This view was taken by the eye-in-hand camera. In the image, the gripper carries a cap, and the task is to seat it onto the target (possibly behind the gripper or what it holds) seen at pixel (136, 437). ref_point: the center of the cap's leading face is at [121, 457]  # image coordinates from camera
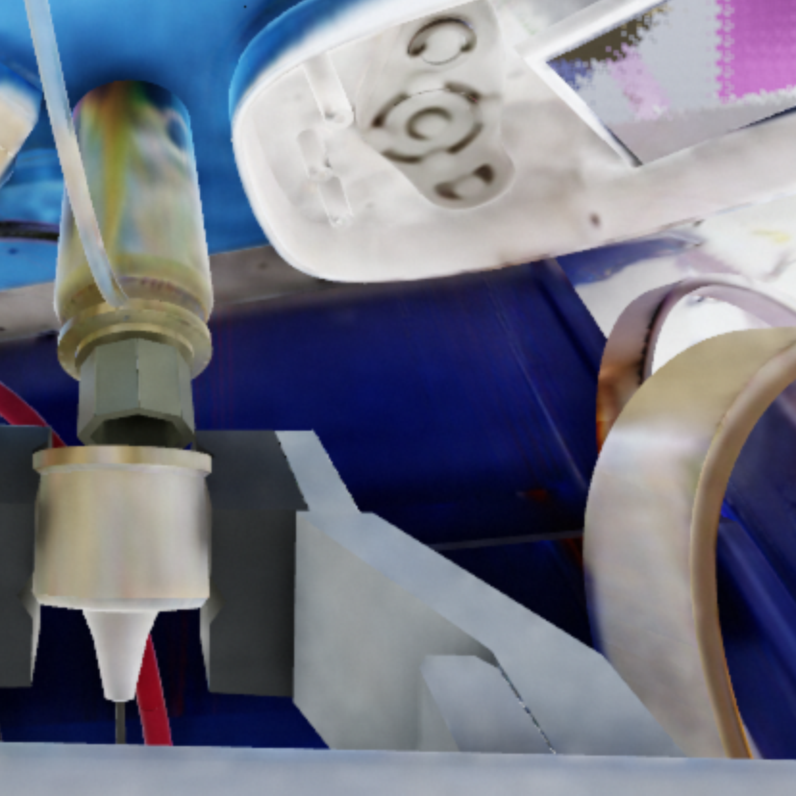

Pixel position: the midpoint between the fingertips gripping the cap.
[121, 477]
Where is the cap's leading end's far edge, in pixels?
[123, 467]
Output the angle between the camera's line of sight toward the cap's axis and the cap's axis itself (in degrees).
84.2
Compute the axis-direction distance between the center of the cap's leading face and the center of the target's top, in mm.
3.0
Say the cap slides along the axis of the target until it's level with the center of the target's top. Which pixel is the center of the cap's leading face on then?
[121, 428]
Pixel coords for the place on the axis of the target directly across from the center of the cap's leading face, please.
[137, 465]
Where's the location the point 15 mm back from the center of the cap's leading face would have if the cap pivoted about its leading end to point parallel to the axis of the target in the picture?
[122, 633]
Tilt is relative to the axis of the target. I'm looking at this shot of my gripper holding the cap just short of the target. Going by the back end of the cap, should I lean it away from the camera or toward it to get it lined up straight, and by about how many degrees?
Toward the camera, 16.8°
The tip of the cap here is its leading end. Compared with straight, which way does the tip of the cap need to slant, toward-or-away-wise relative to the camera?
Away from the camera
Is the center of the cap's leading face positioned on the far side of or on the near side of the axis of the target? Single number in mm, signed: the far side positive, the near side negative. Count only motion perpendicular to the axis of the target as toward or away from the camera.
-2.0
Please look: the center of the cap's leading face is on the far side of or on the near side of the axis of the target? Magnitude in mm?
2.0 mm to the near side
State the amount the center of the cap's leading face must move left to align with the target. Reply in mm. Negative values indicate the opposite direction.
-1.7
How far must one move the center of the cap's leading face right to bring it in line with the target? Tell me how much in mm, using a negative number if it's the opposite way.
1.7
